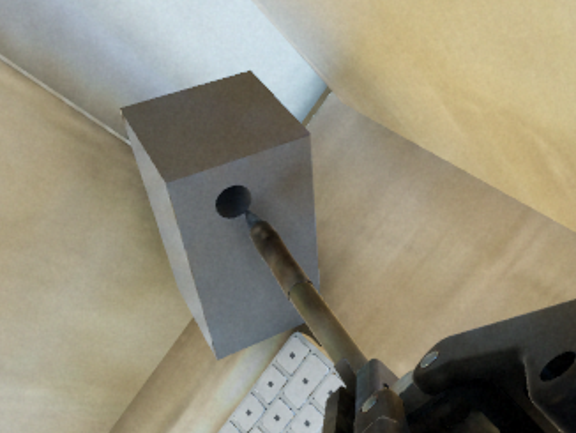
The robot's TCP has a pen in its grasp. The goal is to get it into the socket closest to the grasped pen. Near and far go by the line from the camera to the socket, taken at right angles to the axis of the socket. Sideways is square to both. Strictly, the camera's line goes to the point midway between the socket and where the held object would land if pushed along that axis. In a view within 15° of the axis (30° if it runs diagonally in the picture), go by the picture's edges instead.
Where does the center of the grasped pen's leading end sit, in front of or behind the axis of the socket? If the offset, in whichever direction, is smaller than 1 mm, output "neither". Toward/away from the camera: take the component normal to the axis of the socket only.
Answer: behind
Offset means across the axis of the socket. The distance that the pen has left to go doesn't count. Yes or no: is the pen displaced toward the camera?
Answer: No
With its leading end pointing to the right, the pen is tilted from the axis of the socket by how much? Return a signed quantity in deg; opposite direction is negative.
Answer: +1
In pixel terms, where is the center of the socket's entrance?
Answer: (233, 202)
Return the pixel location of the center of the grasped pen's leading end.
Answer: (247, 211)
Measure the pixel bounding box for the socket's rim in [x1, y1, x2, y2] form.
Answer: [215, 185, 251, 218]
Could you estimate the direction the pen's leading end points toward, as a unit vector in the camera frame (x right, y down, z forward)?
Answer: [-0.47, -0.68, 0.56]
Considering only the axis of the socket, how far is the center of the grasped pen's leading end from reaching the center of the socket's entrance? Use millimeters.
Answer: 1.0 mm
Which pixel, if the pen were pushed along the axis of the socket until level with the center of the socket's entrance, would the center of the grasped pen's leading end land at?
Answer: (246, 210)
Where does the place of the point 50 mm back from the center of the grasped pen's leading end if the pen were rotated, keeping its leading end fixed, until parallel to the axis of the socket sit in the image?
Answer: (303, 290)
